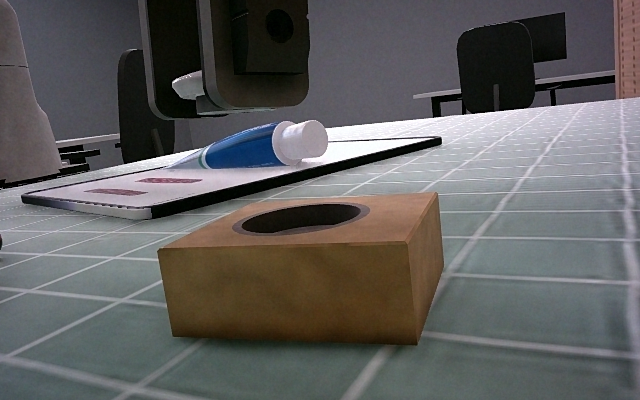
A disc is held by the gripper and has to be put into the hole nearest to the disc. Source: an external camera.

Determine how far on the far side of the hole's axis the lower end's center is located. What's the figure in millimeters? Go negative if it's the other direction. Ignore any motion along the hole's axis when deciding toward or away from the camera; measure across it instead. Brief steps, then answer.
Lower end at [237, 111], hole at [301, 217]
Gap along the axis ≈ 29.9 mm
Pushed straight in, it lands at [254, 230]
Its miss has a component of 6.3 px to the near side
Scale that way ≈ 0.81 px/mm
Offset = 6.3 / 0.81 = 7.8 mm
Answer: -7.8
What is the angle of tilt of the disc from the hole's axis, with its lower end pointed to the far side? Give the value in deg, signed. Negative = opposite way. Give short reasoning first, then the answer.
If it were straight, the disc would be seen about 90° from end-on
It's seen about 93° from end-on
Its tail end leans 93 - 90 = 3° to the far side, so its lower end points to the near side
Answer: -3
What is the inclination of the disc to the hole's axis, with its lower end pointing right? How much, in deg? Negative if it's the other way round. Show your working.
Lower end at [237, 111]
10 mm back along its center line: [233, 70]
If it were straight, that would be at [230, 70]
The difference has a component of 2.7 px right
At about 4.17 px/mm, that's 2.7 / 4.17 = 0.6 mm
Its tail end leans asin(0.6 / 10) = 3° that way, so its lower end points left
Answer: -3
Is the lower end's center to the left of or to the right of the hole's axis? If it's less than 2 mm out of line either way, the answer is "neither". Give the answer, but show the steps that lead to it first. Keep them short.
Lower end at [237, 111], hole at [301, 217]
Gap along the axis ≈ 29.9 mm
Pushed straight in, it lands at [254, 230]
Its miss has a component of 47.8 px left
Scale that way ≈ 3.83 px/mm
Offset = 47.8 / 3.83 = 12.5 mm
Answer: left
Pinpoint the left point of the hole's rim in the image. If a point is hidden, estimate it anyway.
[241, 225]
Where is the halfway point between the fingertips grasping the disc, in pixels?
[221, 83]
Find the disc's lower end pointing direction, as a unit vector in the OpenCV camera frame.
[0.06, 0.99, 0.12]
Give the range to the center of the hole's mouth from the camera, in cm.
14.6 cm
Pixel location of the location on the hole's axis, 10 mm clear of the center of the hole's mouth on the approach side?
[296, 180]
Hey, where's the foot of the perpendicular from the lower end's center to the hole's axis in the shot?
[286, 105]
